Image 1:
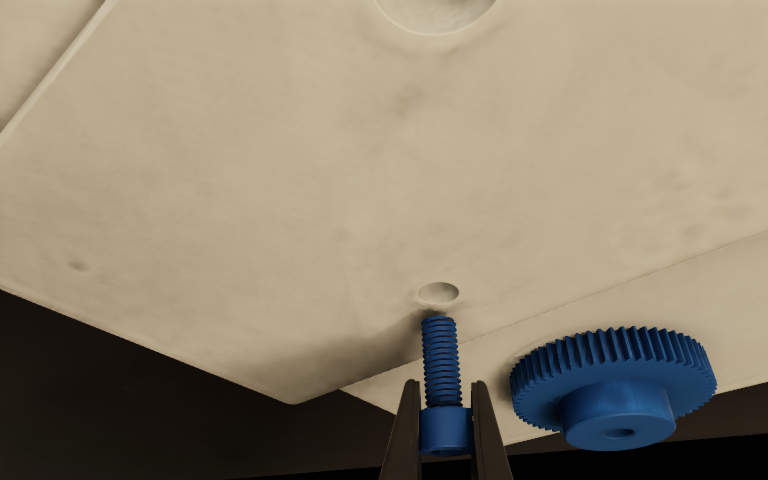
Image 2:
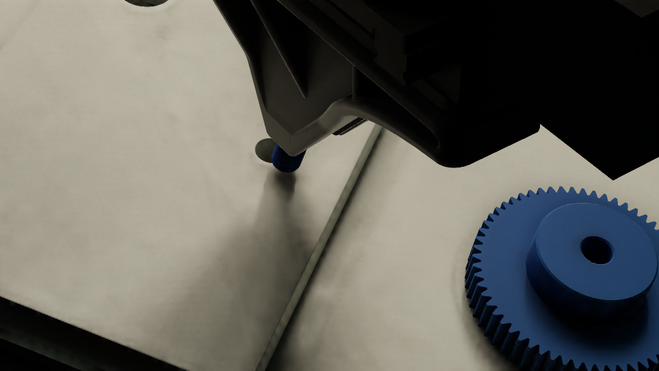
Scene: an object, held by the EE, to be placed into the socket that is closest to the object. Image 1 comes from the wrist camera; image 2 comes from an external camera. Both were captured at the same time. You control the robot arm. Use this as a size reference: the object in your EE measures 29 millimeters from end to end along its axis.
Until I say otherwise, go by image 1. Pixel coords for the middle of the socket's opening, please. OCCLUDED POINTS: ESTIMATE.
[438, 293]
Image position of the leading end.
[438, 322]
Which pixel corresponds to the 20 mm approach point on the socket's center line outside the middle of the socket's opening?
[443, 377]
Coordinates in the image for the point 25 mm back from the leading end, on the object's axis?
[446, 434]
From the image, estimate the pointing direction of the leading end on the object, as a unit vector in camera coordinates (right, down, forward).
[-0.02, -0.88, 0.48]
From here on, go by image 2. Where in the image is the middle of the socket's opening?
[271, 150]
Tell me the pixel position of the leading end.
[285, 160]
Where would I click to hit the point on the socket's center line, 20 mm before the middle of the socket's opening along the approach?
[279, 100]
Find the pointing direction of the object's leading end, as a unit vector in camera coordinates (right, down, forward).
[-0.25, 0.53, 0.81]
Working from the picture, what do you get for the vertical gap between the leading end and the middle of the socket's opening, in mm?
3 mm
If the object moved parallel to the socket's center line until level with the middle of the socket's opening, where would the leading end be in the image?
[284, 168]
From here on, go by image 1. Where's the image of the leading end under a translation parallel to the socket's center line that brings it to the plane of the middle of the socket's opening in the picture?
[437, 310]
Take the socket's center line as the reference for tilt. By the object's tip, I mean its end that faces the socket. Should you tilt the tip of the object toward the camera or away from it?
away
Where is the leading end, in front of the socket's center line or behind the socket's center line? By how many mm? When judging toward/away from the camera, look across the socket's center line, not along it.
behind, 7 mm
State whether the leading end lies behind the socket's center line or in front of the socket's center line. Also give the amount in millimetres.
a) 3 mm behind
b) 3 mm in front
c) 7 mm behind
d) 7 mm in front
c
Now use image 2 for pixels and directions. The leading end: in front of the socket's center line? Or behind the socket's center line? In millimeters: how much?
in front, 6 mm
